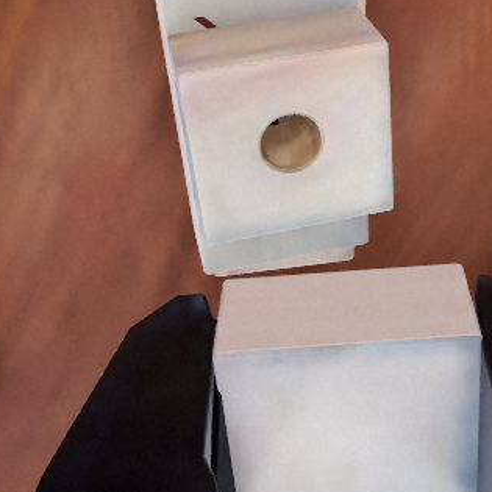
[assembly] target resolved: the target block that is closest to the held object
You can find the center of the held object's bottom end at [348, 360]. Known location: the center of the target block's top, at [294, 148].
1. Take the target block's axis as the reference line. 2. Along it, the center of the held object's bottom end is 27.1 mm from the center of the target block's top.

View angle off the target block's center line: 30°
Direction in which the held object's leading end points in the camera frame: [-0.05, -0.50, 0.87]
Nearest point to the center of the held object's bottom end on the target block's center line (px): [341, 247]

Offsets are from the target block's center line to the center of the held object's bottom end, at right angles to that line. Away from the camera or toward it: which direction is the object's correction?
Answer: Toward the camera.

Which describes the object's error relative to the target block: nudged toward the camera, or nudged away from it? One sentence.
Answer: It's nudged away from the camera.

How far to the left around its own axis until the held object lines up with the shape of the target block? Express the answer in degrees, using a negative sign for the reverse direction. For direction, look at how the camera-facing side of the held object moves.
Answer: 1

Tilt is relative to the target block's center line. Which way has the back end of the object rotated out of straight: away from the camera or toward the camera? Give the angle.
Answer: Toward the camera, 7°

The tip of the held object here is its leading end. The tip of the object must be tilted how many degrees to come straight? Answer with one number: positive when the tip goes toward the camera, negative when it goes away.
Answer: +7°

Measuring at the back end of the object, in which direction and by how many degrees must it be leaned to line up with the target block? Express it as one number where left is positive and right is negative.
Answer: -11°

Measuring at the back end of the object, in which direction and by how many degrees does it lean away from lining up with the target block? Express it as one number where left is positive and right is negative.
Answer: +11°
